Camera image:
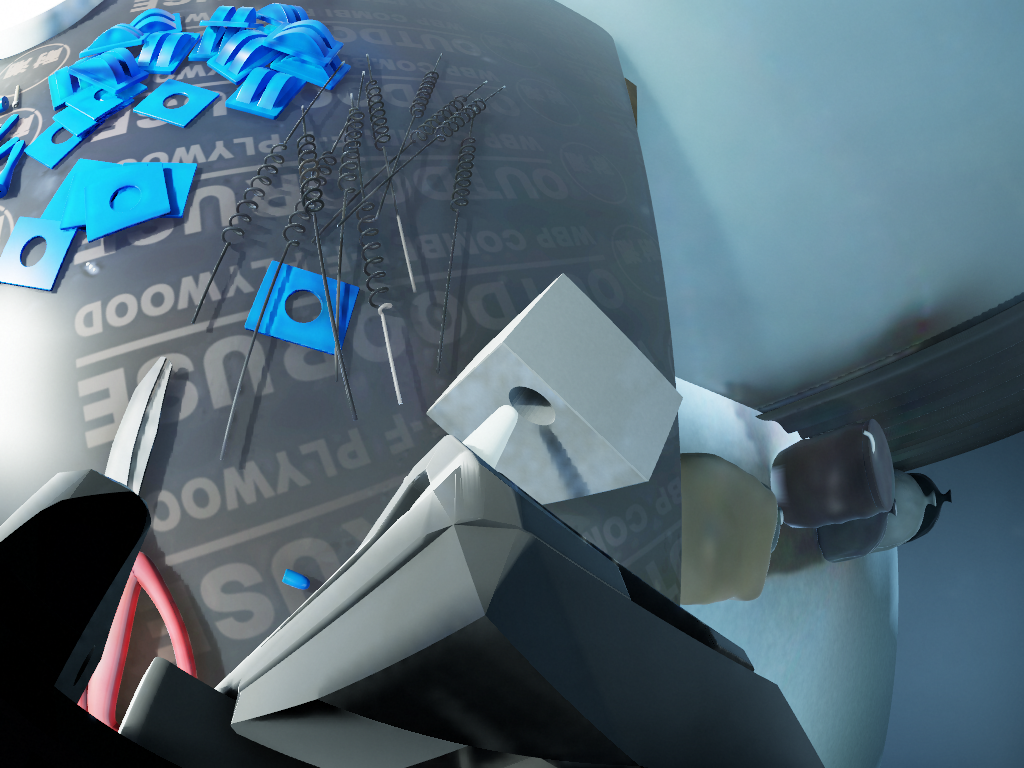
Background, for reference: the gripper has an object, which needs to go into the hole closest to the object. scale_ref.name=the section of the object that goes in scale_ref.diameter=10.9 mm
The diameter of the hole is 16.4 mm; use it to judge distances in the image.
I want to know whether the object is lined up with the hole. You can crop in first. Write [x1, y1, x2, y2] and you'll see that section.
[430, 330, 600, 500]
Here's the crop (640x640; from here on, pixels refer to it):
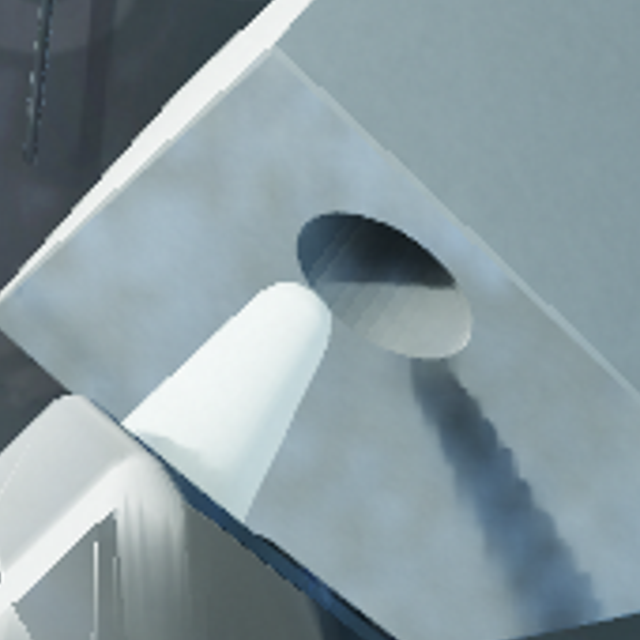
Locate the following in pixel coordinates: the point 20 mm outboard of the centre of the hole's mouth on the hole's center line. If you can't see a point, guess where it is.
[253, 469]
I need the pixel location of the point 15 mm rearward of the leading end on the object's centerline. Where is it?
[203, 443]
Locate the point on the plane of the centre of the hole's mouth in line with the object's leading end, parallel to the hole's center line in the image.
[355, 234]
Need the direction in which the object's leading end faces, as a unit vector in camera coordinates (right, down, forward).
[0.50, -0.66, 0.56]
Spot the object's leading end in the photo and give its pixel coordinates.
[306, 300]
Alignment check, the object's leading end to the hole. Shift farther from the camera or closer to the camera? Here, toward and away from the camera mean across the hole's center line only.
farther
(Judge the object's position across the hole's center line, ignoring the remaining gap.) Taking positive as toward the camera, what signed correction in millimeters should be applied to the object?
-4.0 mm
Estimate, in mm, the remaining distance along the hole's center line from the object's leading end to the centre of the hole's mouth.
7.6 mm
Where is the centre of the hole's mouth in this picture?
[382, 287]
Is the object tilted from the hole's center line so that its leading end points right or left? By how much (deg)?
left, 1°
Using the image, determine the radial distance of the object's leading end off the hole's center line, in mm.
5.8 mm
